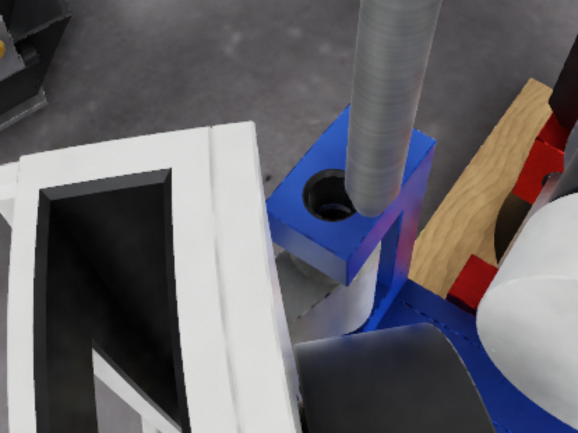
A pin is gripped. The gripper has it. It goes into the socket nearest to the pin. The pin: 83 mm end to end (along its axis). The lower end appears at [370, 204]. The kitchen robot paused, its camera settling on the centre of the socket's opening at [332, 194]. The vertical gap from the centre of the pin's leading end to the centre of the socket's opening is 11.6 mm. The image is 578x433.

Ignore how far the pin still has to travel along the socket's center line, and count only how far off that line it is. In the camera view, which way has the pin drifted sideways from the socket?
To the right

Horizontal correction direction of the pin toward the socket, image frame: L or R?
L

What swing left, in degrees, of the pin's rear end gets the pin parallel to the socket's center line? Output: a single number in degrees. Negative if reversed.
1

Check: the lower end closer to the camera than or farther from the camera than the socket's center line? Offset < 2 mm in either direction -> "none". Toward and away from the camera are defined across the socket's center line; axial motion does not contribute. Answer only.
Closer

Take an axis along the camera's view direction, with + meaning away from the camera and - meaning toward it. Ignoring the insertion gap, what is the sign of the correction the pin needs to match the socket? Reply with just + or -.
+

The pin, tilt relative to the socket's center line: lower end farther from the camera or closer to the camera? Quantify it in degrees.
Farther, 1°
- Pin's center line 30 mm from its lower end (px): [393, 42]
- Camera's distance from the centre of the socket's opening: 10.2 cm
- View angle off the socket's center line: 32°
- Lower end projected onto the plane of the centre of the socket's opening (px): [366, 245]
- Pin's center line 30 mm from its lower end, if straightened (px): [389, 39]
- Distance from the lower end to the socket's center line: 9.9 mm
